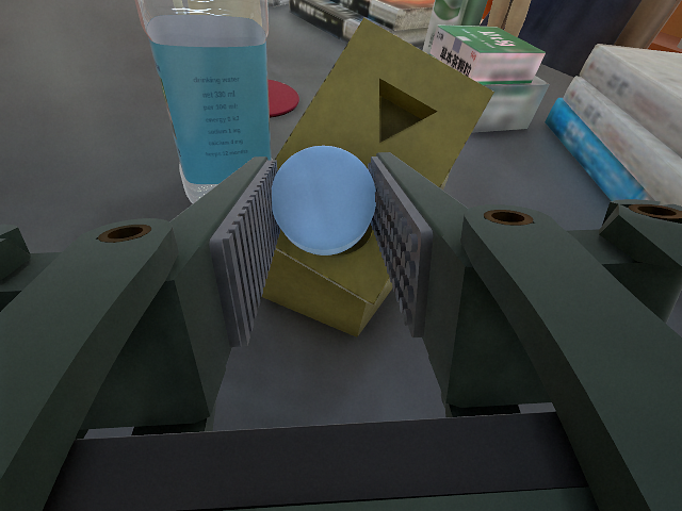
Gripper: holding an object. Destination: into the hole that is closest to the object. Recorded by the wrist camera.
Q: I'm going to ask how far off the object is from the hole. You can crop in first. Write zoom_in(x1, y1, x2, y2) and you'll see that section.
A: zoom_in(260, 120, 450, 310)
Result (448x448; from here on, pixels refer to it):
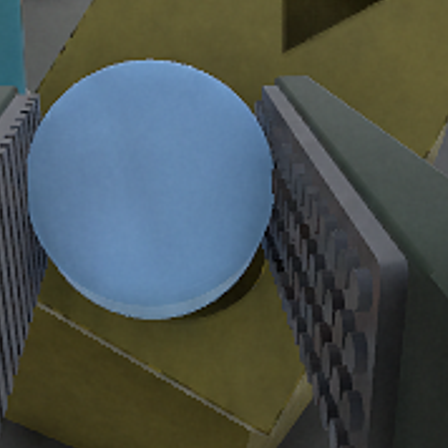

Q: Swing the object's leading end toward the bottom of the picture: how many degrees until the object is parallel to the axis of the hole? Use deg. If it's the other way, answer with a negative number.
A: +1

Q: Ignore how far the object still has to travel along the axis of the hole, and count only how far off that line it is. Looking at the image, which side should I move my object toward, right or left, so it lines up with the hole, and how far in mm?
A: Right, 5 mm

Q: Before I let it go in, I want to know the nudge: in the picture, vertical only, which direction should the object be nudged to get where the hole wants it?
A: Up

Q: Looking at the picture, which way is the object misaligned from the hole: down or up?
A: Down

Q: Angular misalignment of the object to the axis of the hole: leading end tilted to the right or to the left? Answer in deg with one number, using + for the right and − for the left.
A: +1
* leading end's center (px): (153, 210)
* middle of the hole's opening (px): (180, 224)
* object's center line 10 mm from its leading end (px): (151, 195)
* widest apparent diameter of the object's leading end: 219 px
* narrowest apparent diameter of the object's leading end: 214 px
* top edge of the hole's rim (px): (181, 130)
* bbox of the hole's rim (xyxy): [84, 130, 276, 319]
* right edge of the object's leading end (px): (262, 211)
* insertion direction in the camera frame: [-0.04, 0.10, 0.99]
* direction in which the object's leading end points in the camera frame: [-0.03, 0.07, 1.00]

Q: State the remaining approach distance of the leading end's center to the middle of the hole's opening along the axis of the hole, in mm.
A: Can't tell exactly when looking along the axis: roughly 14 to 29 mm. A look from the side would settle it.
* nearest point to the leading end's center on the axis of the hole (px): (184, 195)
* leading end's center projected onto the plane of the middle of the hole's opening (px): (153, 236)
